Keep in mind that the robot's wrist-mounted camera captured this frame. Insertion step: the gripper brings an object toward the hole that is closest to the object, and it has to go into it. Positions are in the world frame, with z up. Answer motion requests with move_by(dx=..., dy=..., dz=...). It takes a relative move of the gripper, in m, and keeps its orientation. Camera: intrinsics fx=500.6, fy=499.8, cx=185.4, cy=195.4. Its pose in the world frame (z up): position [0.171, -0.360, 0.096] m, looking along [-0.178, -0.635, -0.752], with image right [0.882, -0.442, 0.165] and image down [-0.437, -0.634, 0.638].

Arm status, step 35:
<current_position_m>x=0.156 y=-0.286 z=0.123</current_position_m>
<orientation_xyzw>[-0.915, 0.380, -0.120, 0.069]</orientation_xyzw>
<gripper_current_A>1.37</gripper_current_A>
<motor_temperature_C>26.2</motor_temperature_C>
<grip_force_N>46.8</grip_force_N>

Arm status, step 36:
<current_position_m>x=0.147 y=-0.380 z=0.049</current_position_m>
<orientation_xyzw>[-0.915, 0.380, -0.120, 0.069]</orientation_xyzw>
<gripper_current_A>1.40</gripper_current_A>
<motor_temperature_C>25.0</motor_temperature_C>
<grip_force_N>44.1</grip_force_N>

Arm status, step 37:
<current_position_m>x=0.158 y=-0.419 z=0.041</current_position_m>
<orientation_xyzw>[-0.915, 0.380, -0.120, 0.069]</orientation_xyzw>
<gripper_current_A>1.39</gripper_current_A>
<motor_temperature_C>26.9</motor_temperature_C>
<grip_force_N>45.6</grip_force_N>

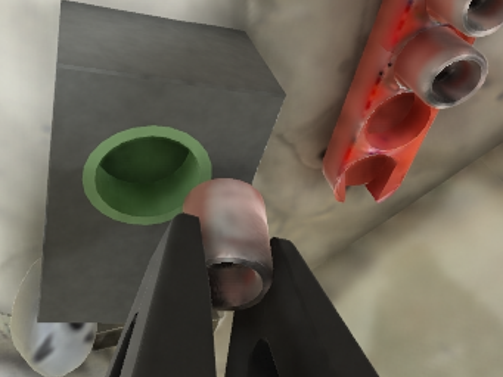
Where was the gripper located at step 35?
x=0.156 y=-0.286 z=0.123
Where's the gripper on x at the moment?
0.158 m
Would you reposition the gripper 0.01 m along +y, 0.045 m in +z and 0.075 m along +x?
move_by(dx=0.075, dy=0.010, dz=0.045)
